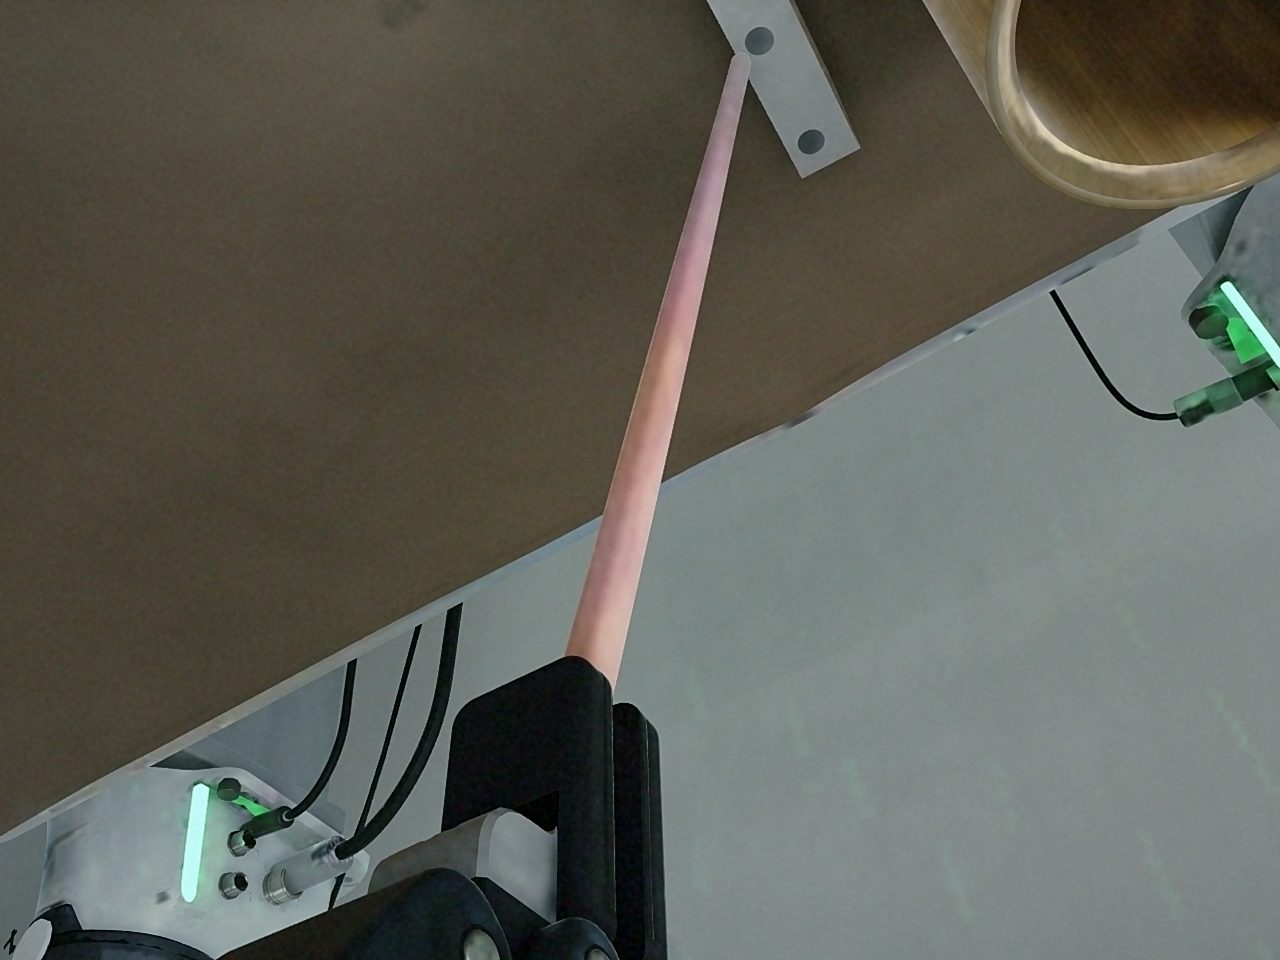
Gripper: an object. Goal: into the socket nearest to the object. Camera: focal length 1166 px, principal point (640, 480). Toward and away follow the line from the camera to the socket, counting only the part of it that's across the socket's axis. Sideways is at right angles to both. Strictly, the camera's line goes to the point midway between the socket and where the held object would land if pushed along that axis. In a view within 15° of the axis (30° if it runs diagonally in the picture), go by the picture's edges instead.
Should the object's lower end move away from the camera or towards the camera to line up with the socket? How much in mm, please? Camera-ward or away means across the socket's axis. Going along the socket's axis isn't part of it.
Away, 6.9 mm
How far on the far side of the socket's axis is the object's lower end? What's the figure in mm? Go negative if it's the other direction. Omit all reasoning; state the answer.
-6.9
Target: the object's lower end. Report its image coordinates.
(742, 59)
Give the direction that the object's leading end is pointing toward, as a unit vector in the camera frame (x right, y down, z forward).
[0.18, -0.71, 0.68]
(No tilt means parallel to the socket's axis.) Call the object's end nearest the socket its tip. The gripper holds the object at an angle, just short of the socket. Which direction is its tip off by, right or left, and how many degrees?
Right, 14 degrees
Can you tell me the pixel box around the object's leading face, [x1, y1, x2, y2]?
[732, 50, 751, 68]
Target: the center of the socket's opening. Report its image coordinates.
(759, 41)
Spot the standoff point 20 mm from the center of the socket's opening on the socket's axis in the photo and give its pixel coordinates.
(771, 76)
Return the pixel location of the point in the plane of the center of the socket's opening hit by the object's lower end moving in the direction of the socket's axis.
(731, 24)
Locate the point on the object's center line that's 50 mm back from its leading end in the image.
(714, 168)
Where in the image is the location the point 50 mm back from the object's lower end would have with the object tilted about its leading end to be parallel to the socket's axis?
(774, 164)
